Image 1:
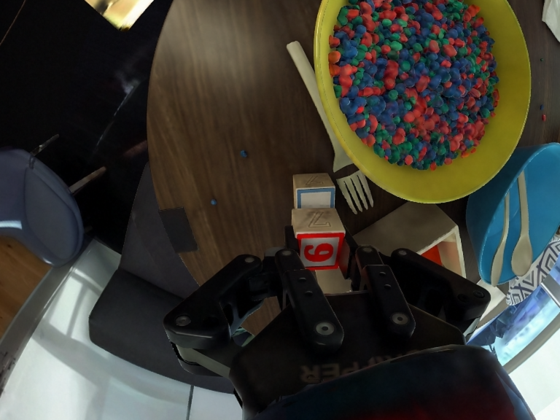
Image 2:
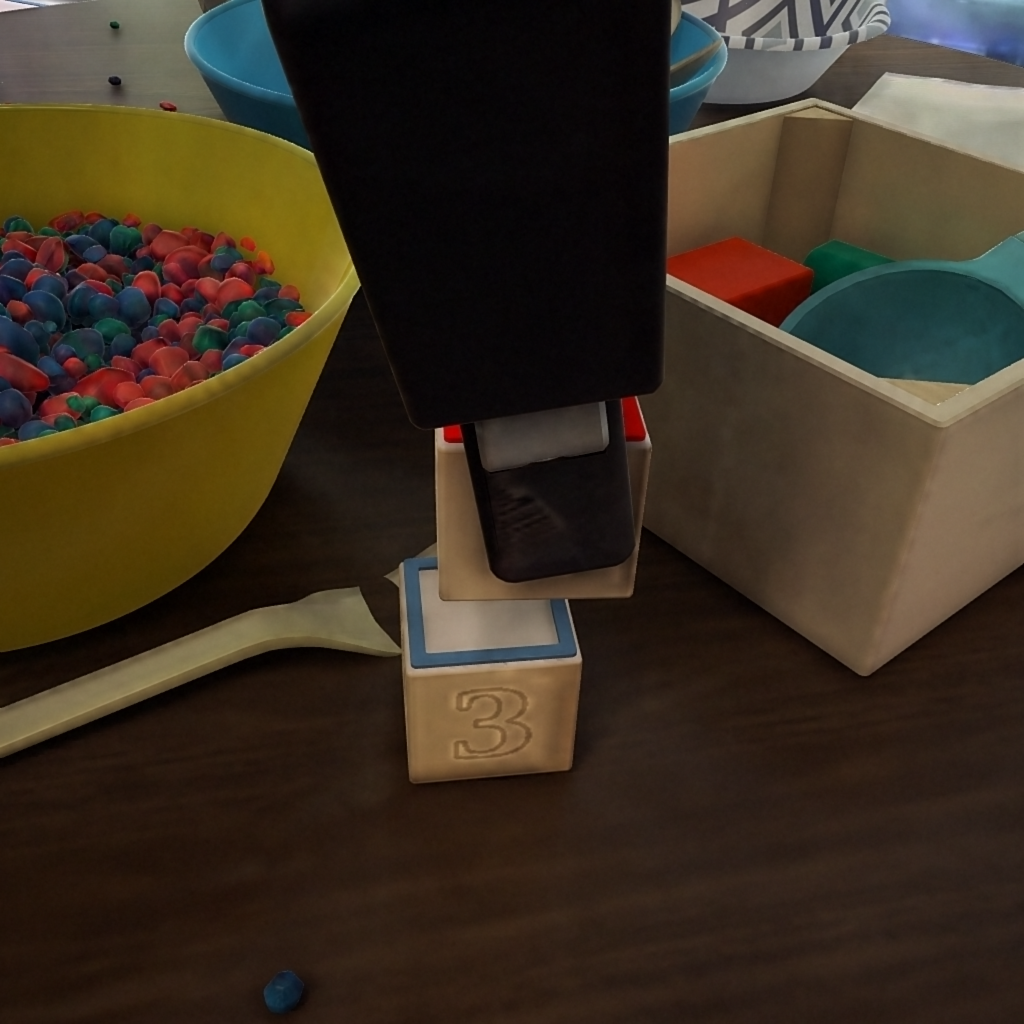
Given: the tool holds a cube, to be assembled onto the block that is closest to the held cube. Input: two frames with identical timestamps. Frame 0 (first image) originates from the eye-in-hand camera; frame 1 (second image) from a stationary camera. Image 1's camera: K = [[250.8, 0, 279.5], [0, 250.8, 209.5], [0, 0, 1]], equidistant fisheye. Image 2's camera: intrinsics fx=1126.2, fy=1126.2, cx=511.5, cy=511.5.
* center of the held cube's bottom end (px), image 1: [312, 226]
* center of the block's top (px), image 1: [316, 206]
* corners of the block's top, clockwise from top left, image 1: [296, 190], [335, 187], [333, 220], [297, 223]
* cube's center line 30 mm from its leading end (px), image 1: [319, 252]
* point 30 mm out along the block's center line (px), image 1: [323, 227]
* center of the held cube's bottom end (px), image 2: [528, 541]
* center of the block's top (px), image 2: [486, 603]
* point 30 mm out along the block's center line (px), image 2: [489, 464]
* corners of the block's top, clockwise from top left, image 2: [401, 557], [553, 548], [579, 653], [410, 665]
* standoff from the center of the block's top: 18.0 mm
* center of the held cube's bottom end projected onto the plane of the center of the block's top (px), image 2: [524, 622]
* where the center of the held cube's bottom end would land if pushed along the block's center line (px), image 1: [308, 213]
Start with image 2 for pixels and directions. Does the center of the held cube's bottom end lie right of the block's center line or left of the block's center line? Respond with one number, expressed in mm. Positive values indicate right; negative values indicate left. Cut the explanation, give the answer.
+6.9
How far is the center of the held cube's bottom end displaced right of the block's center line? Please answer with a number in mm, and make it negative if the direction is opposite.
+6.9
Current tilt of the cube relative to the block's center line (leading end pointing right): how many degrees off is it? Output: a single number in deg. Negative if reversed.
0
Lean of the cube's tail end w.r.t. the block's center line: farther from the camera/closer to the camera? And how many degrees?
0 degrees
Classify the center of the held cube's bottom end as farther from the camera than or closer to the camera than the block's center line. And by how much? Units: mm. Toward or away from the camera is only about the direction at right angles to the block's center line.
closer, 4.5 mm
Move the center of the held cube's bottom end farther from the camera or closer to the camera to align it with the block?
farther
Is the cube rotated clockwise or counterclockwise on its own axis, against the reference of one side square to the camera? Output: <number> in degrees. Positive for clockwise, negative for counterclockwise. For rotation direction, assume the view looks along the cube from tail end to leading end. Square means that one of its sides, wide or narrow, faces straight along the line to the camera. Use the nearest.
-7
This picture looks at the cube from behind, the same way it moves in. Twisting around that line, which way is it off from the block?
Clockwise.
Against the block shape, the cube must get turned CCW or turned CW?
CCW
